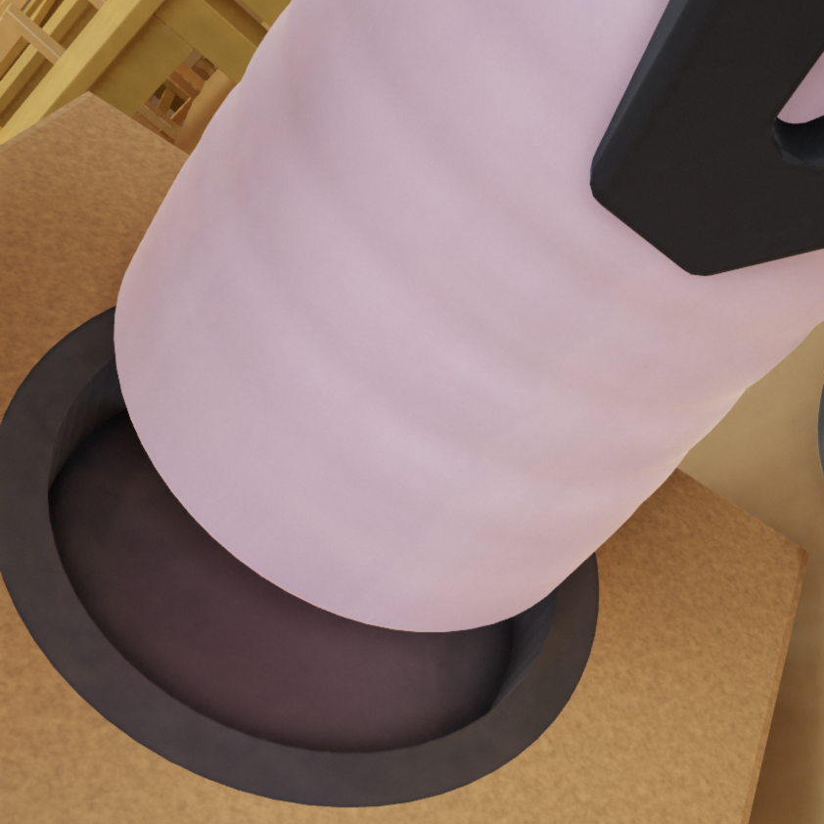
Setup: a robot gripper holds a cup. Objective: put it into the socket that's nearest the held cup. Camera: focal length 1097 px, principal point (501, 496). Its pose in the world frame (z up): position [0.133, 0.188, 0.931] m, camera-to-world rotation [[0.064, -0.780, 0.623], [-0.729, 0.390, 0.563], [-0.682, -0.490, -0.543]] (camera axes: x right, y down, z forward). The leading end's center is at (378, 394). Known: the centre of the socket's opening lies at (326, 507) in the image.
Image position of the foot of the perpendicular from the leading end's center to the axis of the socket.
(357, 450)
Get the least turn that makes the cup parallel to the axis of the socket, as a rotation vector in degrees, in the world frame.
[-8, 1, 2]
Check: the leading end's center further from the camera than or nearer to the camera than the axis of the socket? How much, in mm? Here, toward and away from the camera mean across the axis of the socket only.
11.9 mm further
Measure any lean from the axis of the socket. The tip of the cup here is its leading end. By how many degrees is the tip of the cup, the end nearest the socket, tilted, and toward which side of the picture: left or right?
8° to the left
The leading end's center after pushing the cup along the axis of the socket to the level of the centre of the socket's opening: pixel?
(347, 452)
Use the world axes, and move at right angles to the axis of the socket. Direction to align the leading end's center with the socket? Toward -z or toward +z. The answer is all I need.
+z
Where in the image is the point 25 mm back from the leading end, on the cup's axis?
(462, 290)
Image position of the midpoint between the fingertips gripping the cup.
(629, 31)
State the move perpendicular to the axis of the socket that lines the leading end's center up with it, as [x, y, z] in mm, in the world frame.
[-11.8, 0.4, 1.5]
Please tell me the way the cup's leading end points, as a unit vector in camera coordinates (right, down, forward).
[-0.52, 0.49, 0.70]
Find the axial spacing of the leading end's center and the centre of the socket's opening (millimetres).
14.6
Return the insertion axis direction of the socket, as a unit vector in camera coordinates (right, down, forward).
[-0.41, 0.57, 0.72]
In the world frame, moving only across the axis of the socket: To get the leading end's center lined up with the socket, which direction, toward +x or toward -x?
-x
